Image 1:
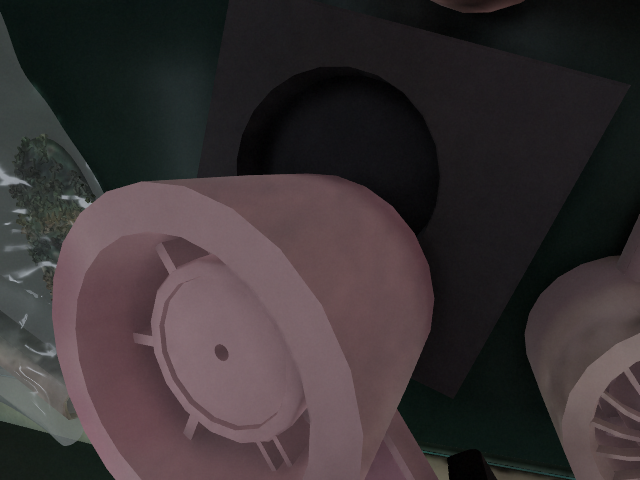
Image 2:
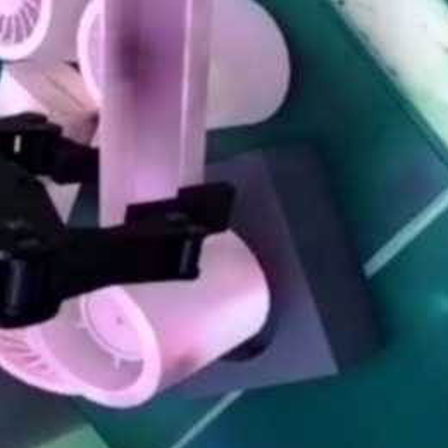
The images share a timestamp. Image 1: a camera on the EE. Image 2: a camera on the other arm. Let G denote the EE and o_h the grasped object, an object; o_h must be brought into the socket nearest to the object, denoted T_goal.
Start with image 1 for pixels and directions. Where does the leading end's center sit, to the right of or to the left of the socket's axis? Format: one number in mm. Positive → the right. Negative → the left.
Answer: +4.0

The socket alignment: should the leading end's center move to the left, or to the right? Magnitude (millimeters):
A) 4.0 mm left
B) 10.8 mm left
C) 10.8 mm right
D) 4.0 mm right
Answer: A

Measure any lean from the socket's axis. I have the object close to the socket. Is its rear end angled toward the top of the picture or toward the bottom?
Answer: Top

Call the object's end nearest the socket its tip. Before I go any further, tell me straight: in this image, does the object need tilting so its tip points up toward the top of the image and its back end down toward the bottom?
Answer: Yes

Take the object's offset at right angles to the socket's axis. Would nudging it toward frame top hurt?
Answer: No

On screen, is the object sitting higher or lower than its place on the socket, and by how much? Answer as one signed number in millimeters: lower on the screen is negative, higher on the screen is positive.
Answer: -25.8 mm

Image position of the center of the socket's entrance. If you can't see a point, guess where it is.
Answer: (328, 181)

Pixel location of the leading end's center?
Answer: (316, 289)

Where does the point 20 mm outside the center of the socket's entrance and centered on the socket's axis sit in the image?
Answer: (302, 190)

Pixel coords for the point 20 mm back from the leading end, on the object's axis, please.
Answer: (274, 317)

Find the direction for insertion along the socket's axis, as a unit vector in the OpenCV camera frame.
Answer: [0.34, -0.25, 0.91]

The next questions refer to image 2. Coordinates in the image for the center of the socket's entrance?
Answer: (220, 298)

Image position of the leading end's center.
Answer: (207, 279)

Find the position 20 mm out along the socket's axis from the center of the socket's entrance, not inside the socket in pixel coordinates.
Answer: (179, 313)

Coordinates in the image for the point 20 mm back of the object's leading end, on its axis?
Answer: (162, 300)

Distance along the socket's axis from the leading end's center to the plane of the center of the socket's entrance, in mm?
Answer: 21.0 mm

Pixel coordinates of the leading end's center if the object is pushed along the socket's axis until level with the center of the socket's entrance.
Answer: (250, 264)

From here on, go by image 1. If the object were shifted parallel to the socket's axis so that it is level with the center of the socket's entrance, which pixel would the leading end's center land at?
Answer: (340, 264)
